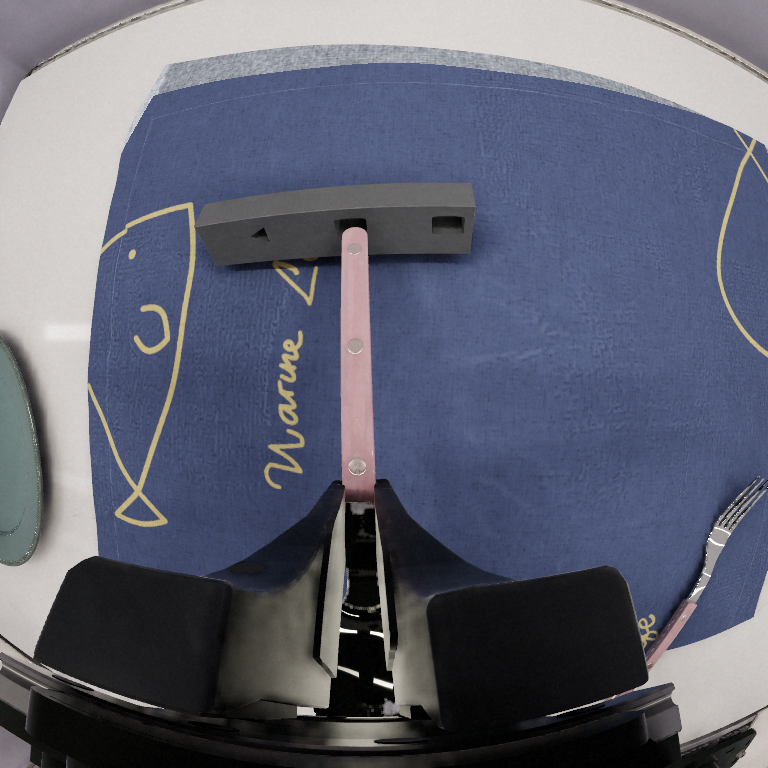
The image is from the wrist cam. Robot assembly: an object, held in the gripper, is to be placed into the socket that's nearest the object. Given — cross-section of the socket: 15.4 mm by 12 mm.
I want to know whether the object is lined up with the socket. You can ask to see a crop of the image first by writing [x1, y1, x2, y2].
[310, 170, 430, 290]
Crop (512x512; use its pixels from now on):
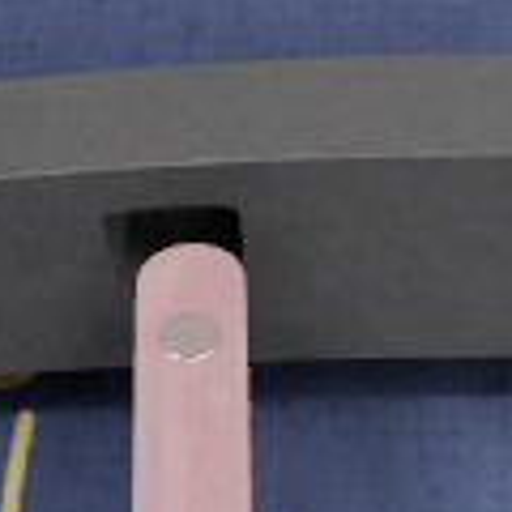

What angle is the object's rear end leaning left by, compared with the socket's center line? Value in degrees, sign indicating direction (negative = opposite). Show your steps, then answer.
Leading end at x=192, y=262
20 mm back along its center line: x=192, y=413
If it were straight, that would be at x=174, y=396
The difference has a component of 19.6 px right
At about 9.98 px/mm, that's 19.6 / 9.98 = 2.0 mm
Its rear end leans asin(2.0 / 20) = 6° that way, so its leading end points left
=> -6

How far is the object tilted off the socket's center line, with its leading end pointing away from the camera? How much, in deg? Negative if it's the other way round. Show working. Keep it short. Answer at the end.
If it were straight, the object would be seen about 43° from end-on
It's seen about 50° from end-on
Its rear end leans 50 - 43 = 7° away from the camera, so its leading end points towards the camera
=> -7

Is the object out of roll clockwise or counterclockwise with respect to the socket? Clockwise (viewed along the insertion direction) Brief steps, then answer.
Across its leading end, its midline runs from x=153, y=264 to x=230, y=261
Matched to the socket, that would run from x=154, y=266 to x=230, y=259
So it's rolled about 6° clockwise
=> Clockwise

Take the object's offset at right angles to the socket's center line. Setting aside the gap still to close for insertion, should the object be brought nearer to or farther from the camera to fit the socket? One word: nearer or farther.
farther

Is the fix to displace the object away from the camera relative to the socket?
Yes
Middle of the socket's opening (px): x=175, y=246
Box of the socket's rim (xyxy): [99, 203, 249, 287]
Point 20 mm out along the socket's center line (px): x=158, y=370
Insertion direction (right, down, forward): [0.04, -0.90, 0.43]
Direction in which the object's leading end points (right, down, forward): [-0.04, -0.95, 0.31]
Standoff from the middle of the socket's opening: 9.4 mm
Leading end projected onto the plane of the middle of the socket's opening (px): x=199, y=207
